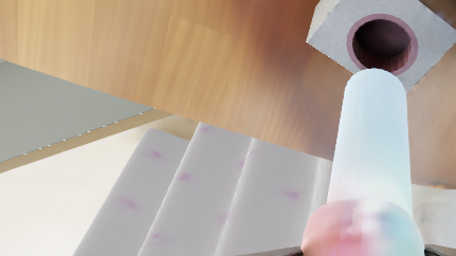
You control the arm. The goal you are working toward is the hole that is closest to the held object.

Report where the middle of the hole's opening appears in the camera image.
[382, 46]

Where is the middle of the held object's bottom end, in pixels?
[375, 95]

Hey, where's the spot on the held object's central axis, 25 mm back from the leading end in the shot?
[373, 127]

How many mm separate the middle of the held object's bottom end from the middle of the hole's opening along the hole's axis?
28.6 mm

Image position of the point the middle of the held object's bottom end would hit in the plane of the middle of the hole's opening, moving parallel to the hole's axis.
[377, 59]

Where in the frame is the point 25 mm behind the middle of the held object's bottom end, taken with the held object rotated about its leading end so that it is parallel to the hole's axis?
[373, 133]

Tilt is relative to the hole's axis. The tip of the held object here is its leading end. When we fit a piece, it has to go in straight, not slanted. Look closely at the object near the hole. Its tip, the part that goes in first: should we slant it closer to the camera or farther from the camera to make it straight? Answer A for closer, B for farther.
A

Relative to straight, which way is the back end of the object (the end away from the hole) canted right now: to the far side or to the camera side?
Camera side

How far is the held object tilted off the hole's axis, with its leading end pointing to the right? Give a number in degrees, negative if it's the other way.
0.4

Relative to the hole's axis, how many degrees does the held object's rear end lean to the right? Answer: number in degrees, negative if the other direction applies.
-0.4

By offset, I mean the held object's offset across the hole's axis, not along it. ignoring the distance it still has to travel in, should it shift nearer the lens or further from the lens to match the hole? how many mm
nearer the lens, 5.9 mm

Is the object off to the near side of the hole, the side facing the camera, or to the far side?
far

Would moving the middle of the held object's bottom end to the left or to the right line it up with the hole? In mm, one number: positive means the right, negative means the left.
1.7

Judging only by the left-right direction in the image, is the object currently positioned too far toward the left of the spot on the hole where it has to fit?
Yes
